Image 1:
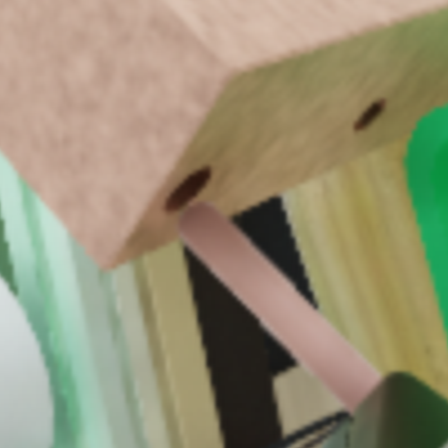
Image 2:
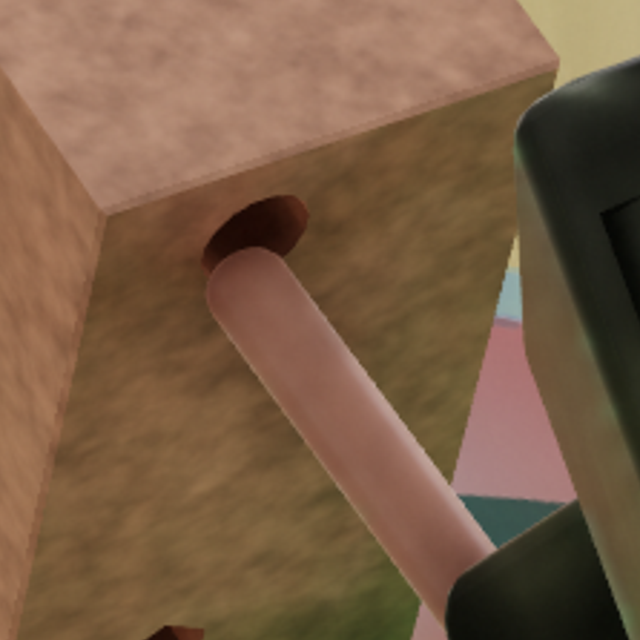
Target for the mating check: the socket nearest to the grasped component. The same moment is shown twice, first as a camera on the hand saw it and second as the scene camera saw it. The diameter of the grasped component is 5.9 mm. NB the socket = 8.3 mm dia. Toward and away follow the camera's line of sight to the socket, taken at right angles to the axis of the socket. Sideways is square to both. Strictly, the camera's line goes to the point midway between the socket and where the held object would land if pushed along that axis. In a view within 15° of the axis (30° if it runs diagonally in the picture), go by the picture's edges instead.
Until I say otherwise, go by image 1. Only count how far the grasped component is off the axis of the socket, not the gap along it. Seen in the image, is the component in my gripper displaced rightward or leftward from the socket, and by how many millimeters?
Leftward, 2 mm

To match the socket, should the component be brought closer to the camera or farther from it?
Closer
